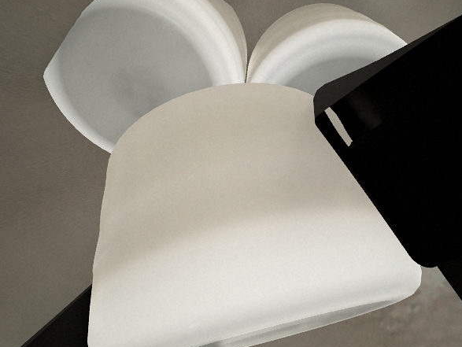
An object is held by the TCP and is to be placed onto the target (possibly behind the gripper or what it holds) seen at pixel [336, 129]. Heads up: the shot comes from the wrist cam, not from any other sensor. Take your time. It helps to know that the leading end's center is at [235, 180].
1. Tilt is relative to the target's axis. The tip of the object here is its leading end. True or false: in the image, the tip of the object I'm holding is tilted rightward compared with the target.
False
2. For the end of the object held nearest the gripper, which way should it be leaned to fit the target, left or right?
left
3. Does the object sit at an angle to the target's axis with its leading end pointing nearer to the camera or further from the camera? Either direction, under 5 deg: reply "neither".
Nearer
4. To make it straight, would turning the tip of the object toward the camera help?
No
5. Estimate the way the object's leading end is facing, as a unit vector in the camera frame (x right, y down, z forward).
[-0.21, -0.79, 0.58]
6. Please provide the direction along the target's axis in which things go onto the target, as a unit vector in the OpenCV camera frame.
[0.02, -0.62, 0.79]
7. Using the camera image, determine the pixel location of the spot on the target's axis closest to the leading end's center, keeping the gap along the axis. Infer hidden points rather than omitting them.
[355, 170]
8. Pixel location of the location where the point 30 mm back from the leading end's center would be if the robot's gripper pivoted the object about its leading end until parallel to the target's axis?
[221, 314]
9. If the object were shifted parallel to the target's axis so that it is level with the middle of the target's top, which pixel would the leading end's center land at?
[239, 138]
